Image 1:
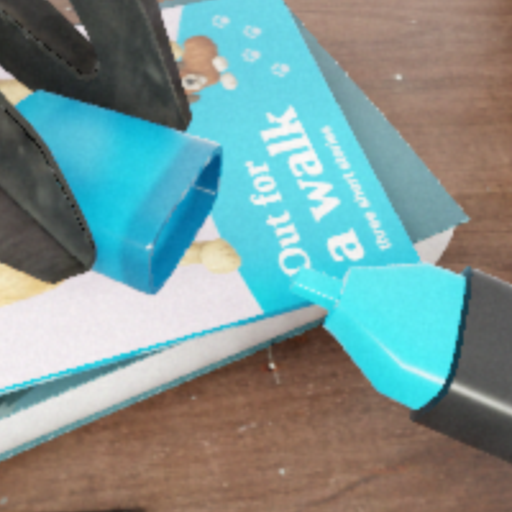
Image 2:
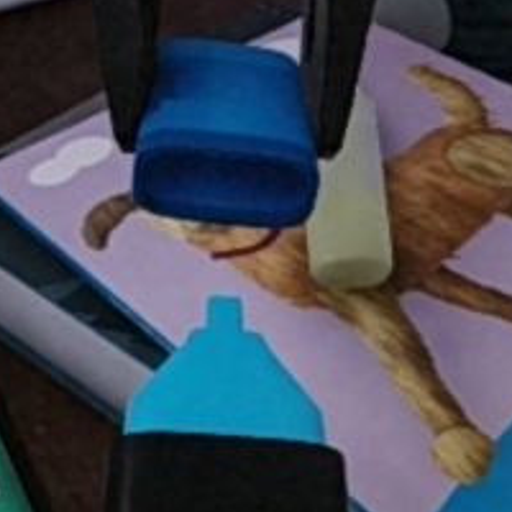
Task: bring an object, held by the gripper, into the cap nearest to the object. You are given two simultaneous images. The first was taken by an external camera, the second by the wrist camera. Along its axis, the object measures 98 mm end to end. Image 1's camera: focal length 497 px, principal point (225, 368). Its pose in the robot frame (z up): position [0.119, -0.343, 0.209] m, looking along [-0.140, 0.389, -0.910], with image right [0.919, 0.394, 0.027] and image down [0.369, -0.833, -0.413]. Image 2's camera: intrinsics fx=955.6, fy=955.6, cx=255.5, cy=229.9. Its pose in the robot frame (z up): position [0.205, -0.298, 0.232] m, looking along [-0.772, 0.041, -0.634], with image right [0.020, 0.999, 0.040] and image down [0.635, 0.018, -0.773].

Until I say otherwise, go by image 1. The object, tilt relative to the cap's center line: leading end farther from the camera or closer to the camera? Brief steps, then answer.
If it were straight, the object would be seen about 86° from end-on
It's seen about 91° from end-on
Its back end leans 91 - 86 = 5° farther from the camera, so its leading end points closer to the camera
Answer: closer
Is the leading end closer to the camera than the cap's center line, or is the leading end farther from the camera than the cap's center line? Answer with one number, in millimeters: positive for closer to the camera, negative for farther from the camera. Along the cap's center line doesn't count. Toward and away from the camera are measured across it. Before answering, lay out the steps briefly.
Image 1: leading end at (290, 276), cap at (188, 219)
Image 2: leading end at (224, 296), cap at (225, 189)
Let g be the gap along the axis, d the offset away from image 1's camera, and s the offset downward in image 1
s ≈ 2.6 mm
In image 1 it looks 17.9 mm out along the axis: 0.96 g + 0.29 d - 0.01 s = 17.9
In image 2 it looks -0.1 mm across the axis (right is positive): 0.58 d - 0.81 s = -0.1
Solving: g = 17.6 mm, d = 3.5 mm
Answer: -3.5
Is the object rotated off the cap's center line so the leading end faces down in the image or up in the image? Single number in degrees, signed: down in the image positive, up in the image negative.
-3
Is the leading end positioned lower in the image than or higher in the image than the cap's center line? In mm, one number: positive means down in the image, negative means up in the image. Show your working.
Leading end at (290, 276), cap at (188, 219)
Gap along the axis ≈ 17.6 mm
Pushed straight in, it lands at (189, 237)
Its miss has a component of 17.1 px down in the image
Scale that way ≈ 6.51 px/mm
Offset = 17.1 / 6.51 = 2.6 mm
Answer: 2.6
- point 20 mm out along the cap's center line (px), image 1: (310, 264)
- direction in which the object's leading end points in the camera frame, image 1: [-0.91, -0.41, 0.03]
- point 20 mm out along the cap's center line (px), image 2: (224, 284)
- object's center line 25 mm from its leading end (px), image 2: (224, 463)
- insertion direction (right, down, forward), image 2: [-0.02, -0.65, 0.76]
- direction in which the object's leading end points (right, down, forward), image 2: [-0.03, -0.72, 0.69]
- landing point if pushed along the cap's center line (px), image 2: (224, 212)
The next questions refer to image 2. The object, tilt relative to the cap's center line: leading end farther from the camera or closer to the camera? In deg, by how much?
closer, 6°
